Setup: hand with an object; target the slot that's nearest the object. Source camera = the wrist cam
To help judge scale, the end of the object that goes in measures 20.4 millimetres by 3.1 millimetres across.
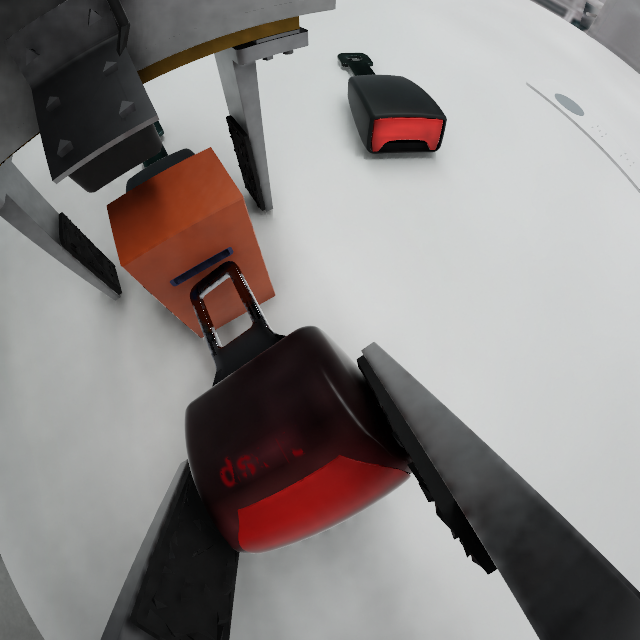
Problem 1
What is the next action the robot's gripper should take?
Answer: Swing the object's rear end 2° right and 9° away from the camera, pivoting on its leading end. Roll it 13° clockwise, as seen from its rear end. Shift the object 2 mm left and 5 mm toward the camera. Then slide it straight in.
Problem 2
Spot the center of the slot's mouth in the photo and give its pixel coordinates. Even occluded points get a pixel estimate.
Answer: (201, 266)
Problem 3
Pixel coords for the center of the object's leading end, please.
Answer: (210, 275)
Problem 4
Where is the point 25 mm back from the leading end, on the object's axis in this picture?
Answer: (235, 330)
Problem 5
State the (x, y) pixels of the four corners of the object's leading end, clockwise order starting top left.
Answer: (188, 288), (229, 257), (233, 261), (193, 292)
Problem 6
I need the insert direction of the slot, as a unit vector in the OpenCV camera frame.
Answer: [-0.52, -0.80, 0.30]
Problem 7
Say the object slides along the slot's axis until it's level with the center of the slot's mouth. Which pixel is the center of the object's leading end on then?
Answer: (208, 271)
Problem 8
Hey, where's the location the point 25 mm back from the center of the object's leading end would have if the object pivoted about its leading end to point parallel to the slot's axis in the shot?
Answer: (240, 333)
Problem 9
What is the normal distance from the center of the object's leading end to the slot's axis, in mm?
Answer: 5
